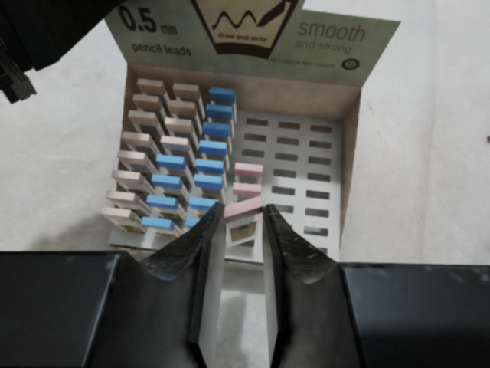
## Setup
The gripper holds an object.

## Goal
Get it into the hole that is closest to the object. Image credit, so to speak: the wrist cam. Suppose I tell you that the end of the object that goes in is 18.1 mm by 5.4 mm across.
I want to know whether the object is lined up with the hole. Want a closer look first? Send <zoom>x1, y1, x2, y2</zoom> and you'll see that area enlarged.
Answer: <zoom>180, 180, 280, 280</zoom>
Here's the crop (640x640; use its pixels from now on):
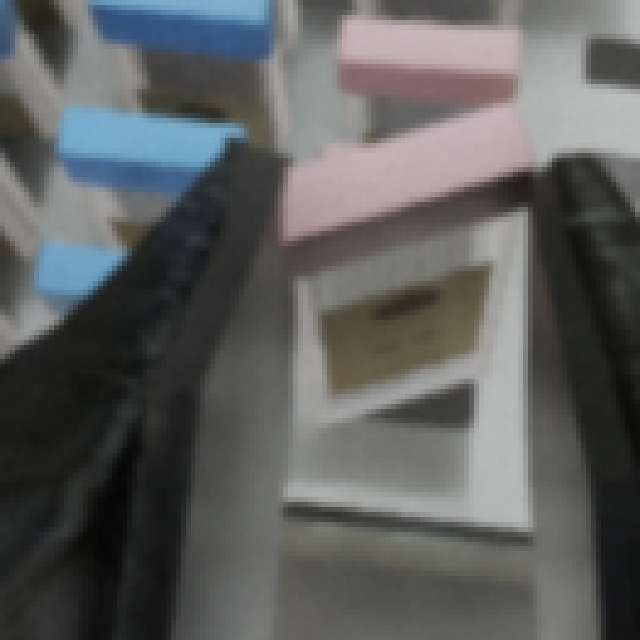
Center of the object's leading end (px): (395, 378)
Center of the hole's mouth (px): (396, 396)
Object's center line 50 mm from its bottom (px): (397, 256)
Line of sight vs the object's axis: 10.7°
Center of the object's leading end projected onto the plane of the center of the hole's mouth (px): (397, 425)
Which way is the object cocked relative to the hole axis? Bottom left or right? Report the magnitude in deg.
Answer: Left, 0.7°
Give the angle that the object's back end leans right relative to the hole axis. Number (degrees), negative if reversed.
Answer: 0.7
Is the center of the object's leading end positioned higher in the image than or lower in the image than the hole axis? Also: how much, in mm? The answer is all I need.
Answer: Lower, 3.2 mm
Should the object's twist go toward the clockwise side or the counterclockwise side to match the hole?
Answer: clockwise
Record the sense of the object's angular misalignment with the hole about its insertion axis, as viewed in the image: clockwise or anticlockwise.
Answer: anticlockwise
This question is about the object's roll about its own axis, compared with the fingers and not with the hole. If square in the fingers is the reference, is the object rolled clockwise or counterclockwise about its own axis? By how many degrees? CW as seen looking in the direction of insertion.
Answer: Counterclockwise, 18.6°
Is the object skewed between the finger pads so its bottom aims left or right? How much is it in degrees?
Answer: Left, 0.4°
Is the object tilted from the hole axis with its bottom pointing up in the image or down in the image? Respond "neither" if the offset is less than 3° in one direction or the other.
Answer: neither
